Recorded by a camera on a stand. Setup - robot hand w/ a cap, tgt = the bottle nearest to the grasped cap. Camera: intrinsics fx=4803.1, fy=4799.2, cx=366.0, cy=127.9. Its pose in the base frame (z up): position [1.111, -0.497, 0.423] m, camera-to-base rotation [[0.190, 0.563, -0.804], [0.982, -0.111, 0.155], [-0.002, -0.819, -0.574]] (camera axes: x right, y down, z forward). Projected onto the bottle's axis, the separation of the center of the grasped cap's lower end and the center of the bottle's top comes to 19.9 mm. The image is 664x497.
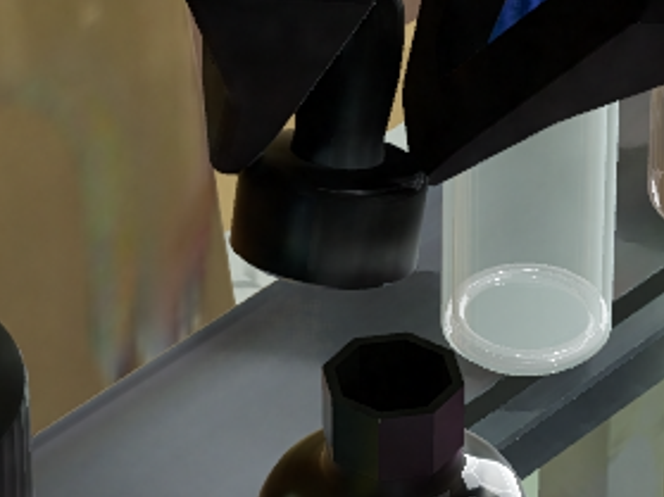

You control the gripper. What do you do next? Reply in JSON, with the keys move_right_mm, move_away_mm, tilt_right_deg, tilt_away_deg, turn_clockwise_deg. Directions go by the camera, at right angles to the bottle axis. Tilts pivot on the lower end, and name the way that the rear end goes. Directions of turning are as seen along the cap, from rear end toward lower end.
{"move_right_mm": 8.2, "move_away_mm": 3.6, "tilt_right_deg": -8, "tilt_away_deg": -16, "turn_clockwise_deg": 0}
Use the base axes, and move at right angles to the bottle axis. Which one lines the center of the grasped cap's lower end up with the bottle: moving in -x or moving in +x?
-x
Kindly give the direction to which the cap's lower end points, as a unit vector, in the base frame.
[0.24, -0.18, -0.95]
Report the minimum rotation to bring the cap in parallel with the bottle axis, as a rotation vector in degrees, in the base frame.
[11, 14, 0]
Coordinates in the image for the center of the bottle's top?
(392, 375)
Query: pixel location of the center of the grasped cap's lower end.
(322, 259)
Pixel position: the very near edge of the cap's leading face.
(325, 293)
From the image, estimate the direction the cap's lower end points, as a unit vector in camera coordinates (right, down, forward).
[-0.13, 0.94, 0.32]
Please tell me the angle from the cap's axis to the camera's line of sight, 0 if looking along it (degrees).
70
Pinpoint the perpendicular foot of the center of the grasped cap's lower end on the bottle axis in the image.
(393, 240)
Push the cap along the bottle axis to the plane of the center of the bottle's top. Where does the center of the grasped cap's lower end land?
(323, 394)
